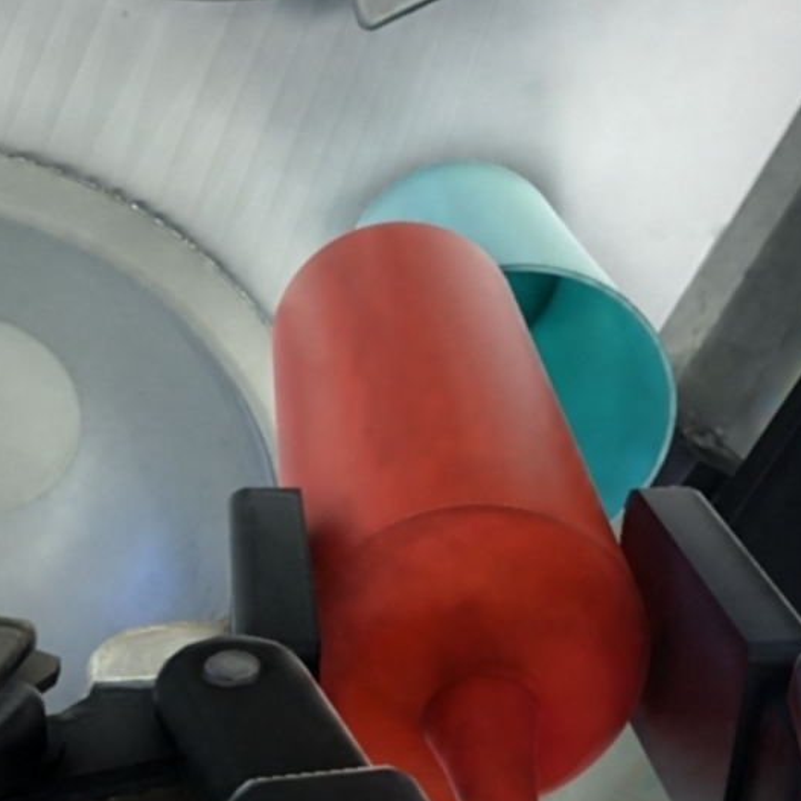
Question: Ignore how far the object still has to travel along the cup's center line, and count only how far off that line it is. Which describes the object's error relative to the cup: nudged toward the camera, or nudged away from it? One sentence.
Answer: It's nudged toward the camera.
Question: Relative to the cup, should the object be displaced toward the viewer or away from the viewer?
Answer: Away from the viewer
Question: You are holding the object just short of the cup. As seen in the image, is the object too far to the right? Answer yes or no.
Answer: No
